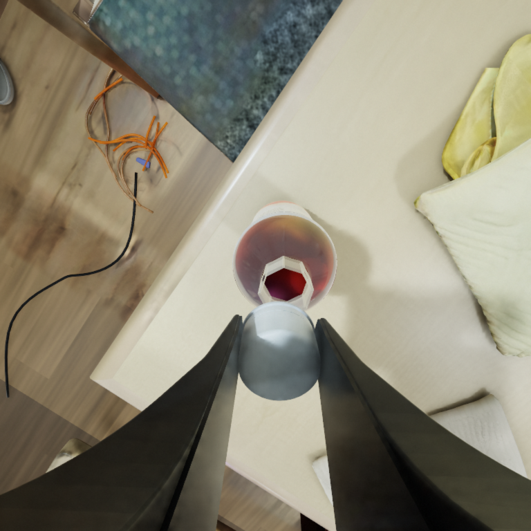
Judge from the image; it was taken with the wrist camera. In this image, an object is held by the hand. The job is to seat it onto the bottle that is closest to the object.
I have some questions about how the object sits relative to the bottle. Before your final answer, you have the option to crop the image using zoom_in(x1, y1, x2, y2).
zoom_in(190, 250, 350, 410)
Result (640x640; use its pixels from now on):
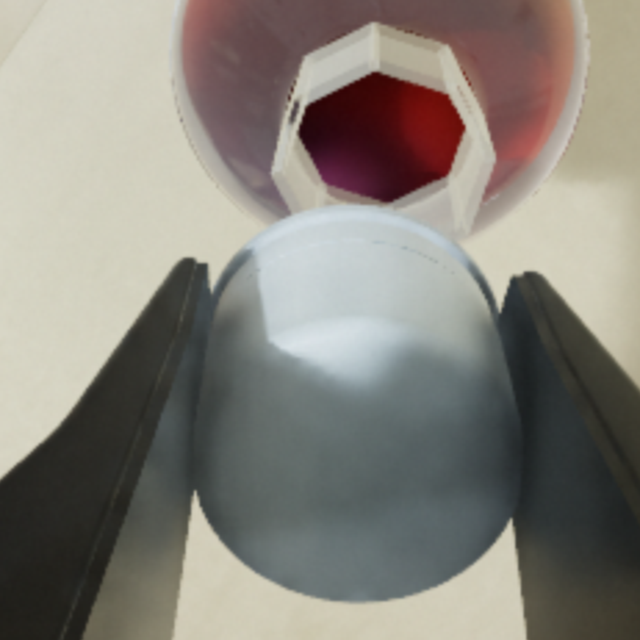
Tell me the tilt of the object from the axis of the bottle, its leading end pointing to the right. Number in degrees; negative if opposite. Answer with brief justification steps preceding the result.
Leading end at (351, 338)
20 mm back along its center line: (354, 451)
If it were straight, that would be at (349, 431)
The difference has a component of 5.0 px to the right
At about 10.8 px/mm, that's 5.0 / 10.8 = 0.5 mm
Its back end leans asin(0.5 / 20) = 1° that way, so its leading end points to the left
Answer: -1
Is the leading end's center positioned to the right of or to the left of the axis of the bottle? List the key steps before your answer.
Leading end at (351, 338), bottle at (382, 166)
Gap along the axis ≈ 16.0 mm
Pushed straight on, it lands at (353, 280)
Its miss has a component of 29.1 px to the left
Scale that way ≈ 8.54 px/mm
Offset = 29.1 / 8.54 = 3.4 mm
Answer: left
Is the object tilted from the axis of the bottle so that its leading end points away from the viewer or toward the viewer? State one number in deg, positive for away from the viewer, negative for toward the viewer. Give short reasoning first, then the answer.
Leading end at (351, 338)
20 mm back along its center line: (354, 451)
If it were straight, that would be at (349, 431)
The difference has a component of 19.8 px away from the viewer
At about 9.79 px/mm, that's 19.8 / 9.79 = 2.0 mm
Its back end leans asin(2.0 / 20) = 6° that way, so its leading end points toward the viewer
Answer: -6
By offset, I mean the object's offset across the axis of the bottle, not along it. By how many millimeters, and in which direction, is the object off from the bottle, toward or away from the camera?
14.1 mm away from the camera
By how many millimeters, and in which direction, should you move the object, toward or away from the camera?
14.1 mm toward the camera
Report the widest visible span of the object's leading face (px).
299 px
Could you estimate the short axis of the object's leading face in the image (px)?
260 px
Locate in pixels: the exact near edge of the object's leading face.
(351, 202)
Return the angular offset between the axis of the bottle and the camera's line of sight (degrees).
18°
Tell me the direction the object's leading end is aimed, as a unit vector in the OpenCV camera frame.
[0.02, -0.33, 0.94]
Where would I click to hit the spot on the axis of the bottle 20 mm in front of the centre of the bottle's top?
(384, 227)
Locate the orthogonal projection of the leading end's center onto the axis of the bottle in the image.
(384, 213)
